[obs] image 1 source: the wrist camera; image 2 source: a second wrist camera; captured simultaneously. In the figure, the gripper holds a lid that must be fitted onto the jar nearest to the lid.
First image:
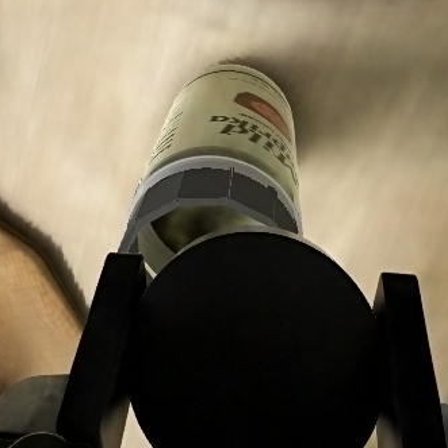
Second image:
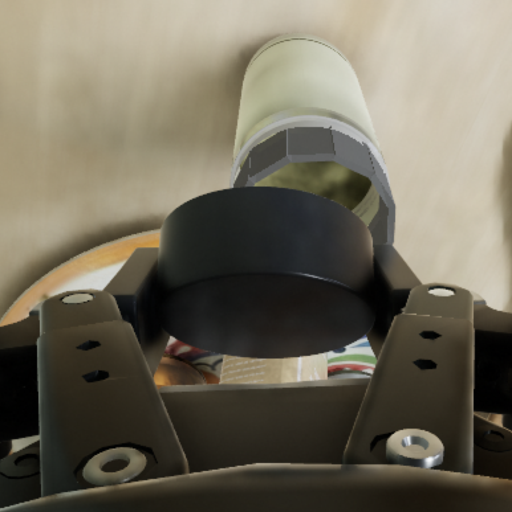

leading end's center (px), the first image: [255, 341]
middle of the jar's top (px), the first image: [207, 280]
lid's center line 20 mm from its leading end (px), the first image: [255, 364]
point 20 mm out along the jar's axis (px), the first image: [197, 335]
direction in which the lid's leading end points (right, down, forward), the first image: [0.00, 0.11, 0.99]
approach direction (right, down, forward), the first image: [0.04, -0.35, 0.94]
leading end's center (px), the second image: [269, 246]
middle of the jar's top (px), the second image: [314, 229]
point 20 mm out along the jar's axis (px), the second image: [319, 274]
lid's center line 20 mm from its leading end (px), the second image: [268, 324]
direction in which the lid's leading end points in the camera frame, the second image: [-0.05, -0.90, 0.43]
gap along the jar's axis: 15 mm
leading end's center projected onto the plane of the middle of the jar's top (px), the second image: [269, 214]
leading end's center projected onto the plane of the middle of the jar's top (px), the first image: [256, 300]
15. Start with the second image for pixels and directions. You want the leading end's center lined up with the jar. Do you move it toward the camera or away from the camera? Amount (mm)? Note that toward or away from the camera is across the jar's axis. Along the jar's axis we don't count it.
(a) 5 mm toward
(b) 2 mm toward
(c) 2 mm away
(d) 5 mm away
d
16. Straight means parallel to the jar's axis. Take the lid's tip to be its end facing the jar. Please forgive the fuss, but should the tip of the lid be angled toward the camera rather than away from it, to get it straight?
No
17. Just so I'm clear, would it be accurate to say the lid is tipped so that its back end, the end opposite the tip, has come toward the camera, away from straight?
No
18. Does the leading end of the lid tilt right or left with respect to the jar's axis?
right
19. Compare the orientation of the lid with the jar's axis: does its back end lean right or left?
left
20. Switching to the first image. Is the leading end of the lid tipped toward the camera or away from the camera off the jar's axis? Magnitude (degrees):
away, 27°
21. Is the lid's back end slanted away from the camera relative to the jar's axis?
no
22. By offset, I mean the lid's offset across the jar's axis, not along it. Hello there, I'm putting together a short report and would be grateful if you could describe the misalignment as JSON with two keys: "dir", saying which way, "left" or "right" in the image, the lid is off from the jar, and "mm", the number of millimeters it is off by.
{"dir": "right", "mm": 12}
